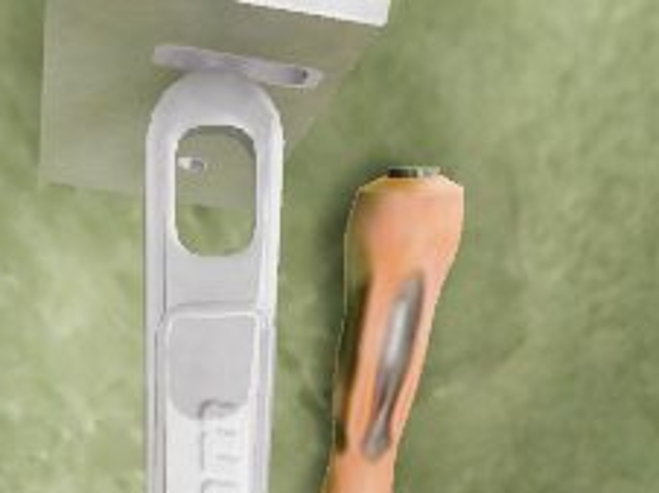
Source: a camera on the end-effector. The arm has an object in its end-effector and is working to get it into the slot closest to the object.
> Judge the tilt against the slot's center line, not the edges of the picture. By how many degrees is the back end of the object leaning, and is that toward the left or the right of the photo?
7.3°, toward the right.
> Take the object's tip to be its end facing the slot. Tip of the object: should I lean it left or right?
Right.
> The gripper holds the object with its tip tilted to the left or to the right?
The tip is tilted to the left.
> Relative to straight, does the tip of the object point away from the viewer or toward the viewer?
away
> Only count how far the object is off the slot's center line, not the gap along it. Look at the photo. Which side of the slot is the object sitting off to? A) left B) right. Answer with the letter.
A
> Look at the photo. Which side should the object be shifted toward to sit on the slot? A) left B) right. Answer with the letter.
B
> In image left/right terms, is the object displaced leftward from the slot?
Yes
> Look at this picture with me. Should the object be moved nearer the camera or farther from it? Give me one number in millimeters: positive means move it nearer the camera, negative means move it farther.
-6.4 mm
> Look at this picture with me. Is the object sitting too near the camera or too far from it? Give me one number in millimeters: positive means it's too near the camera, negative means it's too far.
+6.4 mm
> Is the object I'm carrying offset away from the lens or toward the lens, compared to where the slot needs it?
It's offset toward the lens.
